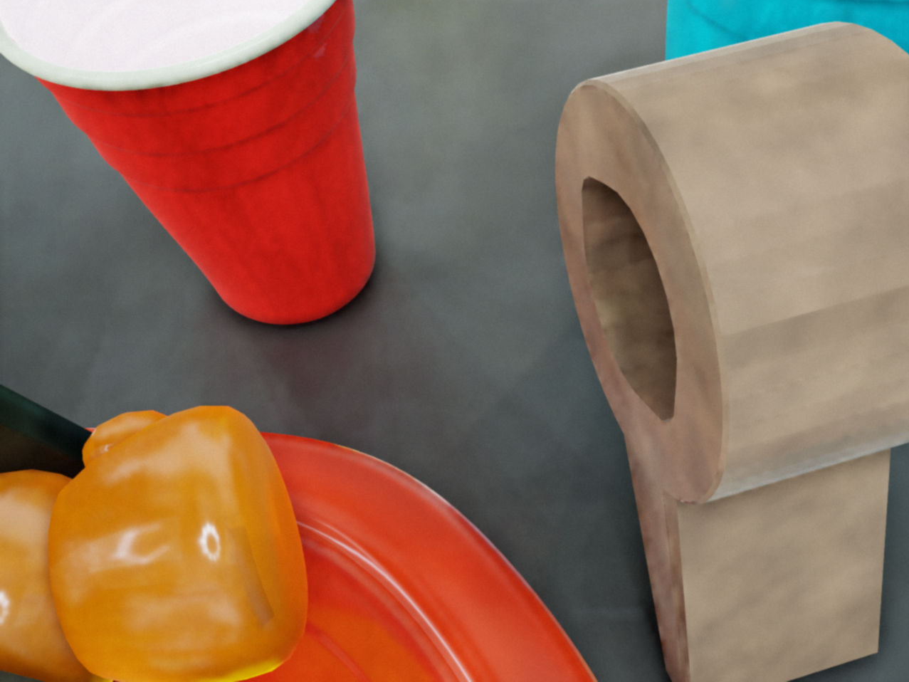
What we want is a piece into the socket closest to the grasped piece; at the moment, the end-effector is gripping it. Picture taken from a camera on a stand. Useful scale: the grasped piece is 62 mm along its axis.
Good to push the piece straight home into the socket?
Not yet. Swing the piece's rear end 2° closer to the camera, pivoting on its leading end. Shift the piece 18 mm up in the image and 17 mm farther from the camera. Then slide it straight in.
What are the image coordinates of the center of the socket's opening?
(624, 296)
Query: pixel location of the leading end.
(284, 519)
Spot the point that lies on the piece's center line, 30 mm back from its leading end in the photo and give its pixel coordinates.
(60, 587)
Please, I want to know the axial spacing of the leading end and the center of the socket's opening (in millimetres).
58 mm
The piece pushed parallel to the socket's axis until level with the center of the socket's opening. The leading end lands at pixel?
(692, 403)
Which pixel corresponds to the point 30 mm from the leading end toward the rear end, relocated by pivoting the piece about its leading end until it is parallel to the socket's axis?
(56, 583)
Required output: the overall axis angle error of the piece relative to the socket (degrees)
2°
